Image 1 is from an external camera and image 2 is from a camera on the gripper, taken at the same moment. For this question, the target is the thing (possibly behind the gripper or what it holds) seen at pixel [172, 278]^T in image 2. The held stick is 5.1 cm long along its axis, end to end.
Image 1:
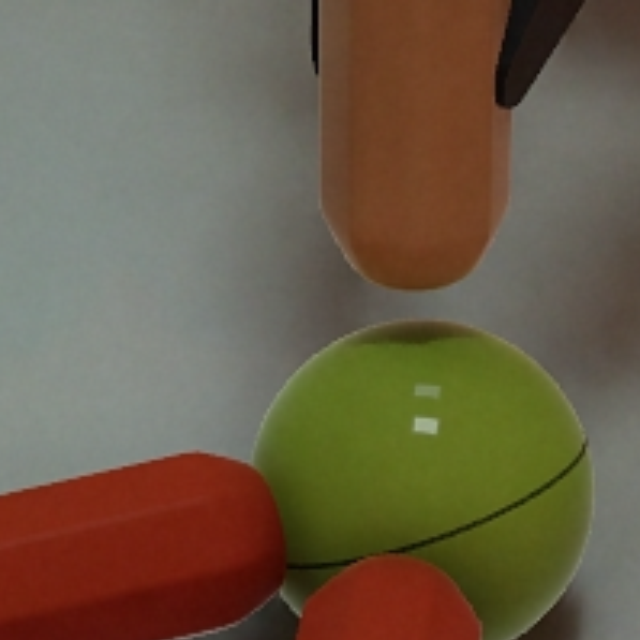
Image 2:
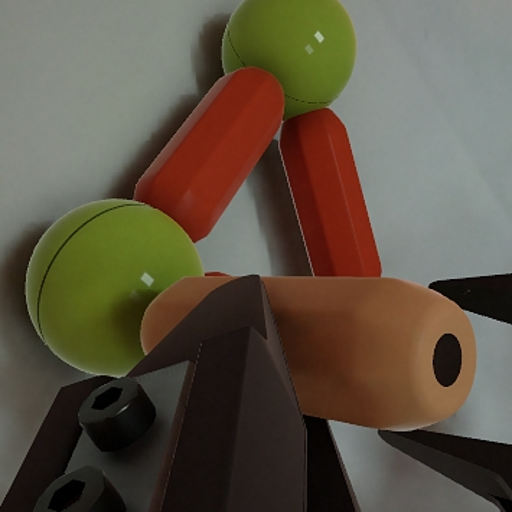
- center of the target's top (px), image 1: (430, 356)
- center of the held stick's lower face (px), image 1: (414, 260)
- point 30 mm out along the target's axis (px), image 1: (448, 111)
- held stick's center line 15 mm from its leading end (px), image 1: (415, 129)
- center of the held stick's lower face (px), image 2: (170, 330)
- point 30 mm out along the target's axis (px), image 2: (302, 256)
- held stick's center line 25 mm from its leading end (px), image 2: (279, 342)
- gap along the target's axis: 4.0 mm
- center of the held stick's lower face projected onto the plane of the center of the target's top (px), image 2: (155, 332)
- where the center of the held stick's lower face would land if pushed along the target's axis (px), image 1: (412, 292)
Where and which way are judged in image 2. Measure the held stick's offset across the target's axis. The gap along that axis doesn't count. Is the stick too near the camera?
Yes
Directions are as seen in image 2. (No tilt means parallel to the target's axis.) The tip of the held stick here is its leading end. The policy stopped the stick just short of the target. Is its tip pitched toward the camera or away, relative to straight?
Its tip is pitched away from the camera.
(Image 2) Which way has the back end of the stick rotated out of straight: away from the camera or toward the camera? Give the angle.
Toward the camera, 2°
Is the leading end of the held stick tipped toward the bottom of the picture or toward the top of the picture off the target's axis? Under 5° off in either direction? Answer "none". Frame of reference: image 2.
up
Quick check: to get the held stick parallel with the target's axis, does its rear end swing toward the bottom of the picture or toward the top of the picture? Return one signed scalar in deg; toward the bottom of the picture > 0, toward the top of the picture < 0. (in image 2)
-6
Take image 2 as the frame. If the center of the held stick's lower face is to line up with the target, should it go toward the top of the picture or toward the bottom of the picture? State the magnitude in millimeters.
up, 8.9 mm
